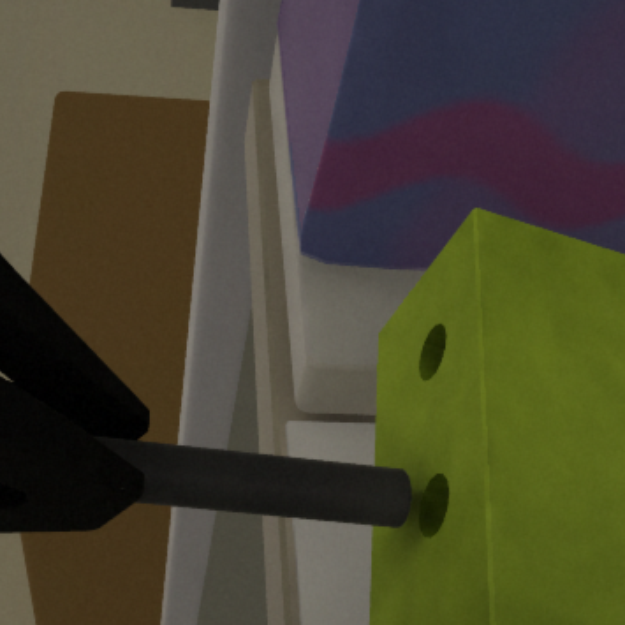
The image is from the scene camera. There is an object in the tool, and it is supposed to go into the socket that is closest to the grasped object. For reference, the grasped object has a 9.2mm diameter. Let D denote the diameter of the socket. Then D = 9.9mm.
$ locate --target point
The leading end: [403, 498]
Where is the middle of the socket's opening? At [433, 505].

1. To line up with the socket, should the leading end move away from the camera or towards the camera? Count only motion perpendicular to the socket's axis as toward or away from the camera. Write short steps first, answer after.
Leading end at [403, 498], socket at [433, 505]
Gap along the axis ≈ 3.1 mm
Pushed straight in, it lands at [421, 503]
Its miss has a component of 11.9 px away from the camera
Scale that way ≈ 2.7 px/mm
Offset = 11.9 / 2.7 = 4.4 mm
Answer: towards

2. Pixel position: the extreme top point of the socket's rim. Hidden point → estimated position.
[440, 473]

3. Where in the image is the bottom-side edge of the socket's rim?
[426, 538]

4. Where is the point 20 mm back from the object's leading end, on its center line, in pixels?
[276, 485]

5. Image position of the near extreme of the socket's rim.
[447, 508]

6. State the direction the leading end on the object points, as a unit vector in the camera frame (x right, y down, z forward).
[0.98, 0.12, 0.16]

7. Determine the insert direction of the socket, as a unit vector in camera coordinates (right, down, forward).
[0.95, 0.25, 0.19]

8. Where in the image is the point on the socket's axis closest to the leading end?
[414, 500]

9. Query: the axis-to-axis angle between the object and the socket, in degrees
8
